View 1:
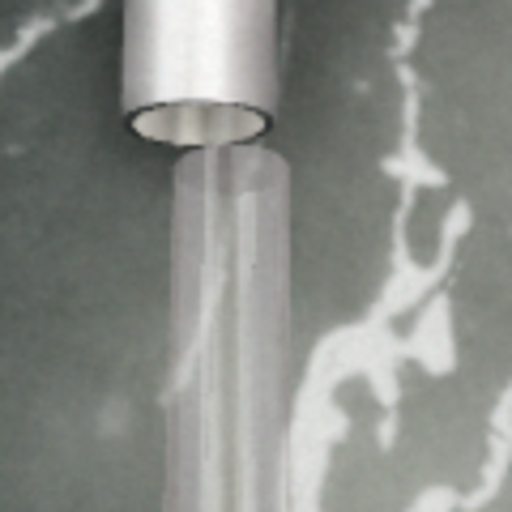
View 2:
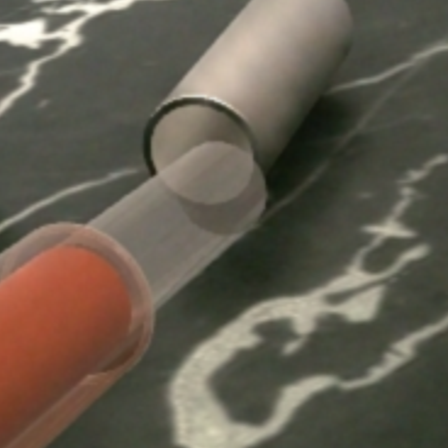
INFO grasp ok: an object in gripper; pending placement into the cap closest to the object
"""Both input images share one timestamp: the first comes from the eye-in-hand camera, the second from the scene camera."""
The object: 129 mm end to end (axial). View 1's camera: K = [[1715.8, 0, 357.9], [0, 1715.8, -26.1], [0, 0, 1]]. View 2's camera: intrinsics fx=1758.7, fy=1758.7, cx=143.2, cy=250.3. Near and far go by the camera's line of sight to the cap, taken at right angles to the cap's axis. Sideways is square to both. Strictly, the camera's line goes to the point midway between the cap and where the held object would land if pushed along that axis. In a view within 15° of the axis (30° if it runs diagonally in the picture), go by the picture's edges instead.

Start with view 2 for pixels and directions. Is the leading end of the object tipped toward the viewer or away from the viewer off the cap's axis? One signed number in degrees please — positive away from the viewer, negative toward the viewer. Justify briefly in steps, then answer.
Leading end at (220, 188)
30 mm back along its center line: (107, 279)
If it were straight, that would be at (119, 328)
The difference has a component of 29.4 px toward the viewer
At about 8.5 px/mm, that's 29.4 / 8.5 = 3.5 mm
Its rear end leans asin(3.5 / 30) = 7° that way, so its leading end points away from the viewer
So: 7

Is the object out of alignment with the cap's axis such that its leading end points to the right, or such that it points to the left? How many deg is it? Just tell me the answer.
7 degrees right

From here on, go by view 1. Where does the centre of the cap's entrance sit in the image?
(199, 124)

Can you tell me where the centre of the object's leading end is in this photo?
(231, 169)

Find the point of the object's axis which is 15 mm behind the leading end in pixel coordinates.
(229, 326)

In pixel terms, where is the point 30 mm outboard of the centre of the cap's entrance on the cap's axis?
(196, 465)

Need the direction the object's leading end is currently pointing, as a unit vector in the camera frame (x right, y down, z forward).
[-0.03, -0.84, 0.54]

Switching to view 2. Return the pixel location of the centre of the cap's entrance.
(201, 155)

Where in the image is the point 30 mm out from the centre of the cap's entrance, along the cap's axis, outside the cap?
(99, 287)

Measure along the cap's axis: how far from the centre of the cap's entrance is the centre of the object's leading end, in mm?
3.5 mm

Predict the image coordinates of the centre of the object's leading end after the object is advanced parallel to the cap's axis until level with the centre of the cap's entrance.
(230, 174)

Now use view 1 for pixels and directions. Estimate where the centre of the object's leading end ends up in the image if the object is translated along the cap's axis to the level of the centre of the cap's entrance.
(231, 132)

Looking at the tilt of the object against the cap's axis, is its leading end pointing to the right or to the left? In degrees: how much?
1 degree right

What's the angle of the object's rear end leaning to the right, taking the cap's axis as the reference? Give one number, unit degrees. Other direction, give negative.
-1
